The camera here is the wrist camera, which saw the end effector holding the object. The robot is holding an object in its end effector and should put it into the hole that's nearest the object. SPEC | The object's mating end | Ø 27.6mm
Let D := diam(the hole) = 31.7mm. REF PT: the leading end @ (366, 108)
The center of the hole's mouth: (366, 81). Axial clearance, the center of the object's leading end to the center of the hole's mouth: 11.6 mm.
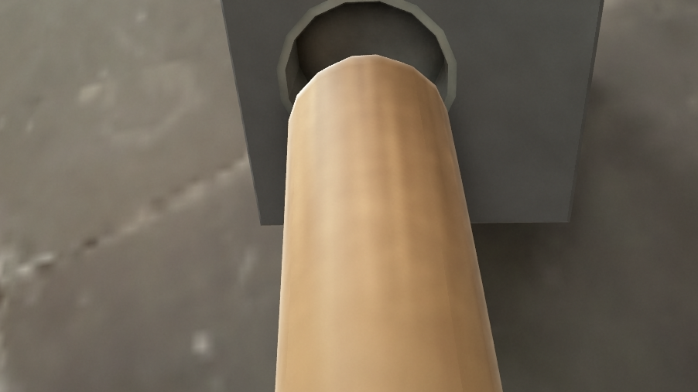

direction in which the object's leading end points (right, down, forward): [-0.07, -0.66, 0.75]
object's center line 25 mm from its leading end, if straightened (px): (357, 184)
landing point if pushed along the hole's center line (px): (369, 81)
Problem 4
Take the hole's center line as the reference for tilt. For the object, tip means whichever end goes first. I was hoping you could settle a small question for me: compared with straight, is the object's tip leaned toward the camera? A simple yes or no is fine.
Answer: Yes
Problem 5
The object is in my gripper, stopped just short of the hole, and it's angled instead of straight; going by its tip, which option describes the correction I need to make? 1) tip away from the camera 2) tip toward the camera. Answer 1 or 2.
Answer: 1
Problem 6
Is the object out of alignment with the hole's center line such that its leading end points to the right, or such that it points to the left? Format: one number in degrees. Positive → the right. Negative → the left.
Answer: -7
